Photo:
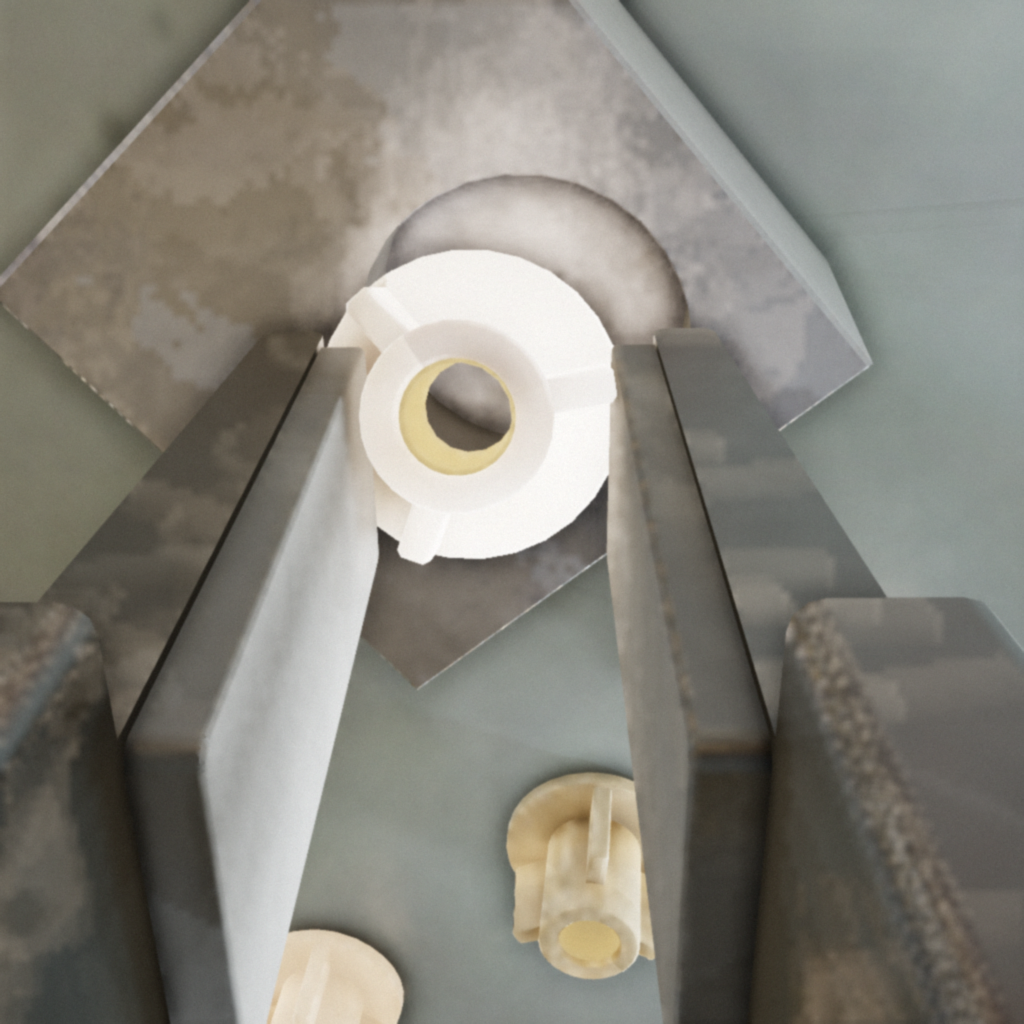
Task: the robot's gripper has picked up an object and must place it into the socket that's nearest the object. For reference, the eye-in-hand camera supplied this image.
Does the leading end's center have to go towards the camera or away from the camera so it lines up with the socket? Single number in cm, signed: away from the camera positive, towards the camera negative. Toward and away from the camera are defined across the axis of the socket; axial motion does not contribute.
-0.3
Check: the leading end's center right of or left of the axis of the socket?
left
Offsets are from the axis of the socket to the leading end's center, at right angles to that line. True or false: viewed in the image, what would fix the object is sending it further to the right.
True
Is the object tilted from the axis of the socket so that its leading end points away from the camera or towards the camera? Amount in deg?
21° away
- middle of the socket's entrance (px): x=522, y=341
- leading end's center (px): x=471, y=405
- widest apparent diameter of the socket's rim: 332 px
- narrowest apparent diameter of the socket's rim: 313 px
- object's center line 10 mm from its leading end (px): x=464, y=411
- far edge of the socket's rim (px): x=479, y=482
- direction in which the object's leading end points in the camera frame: [0.02, -0.13, 0.99]
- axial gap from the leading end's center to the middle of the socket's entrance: 0.8 cm
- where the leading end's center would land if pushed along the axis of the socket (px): x=484, y=368
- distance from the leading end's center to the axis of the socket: 0.4 cm
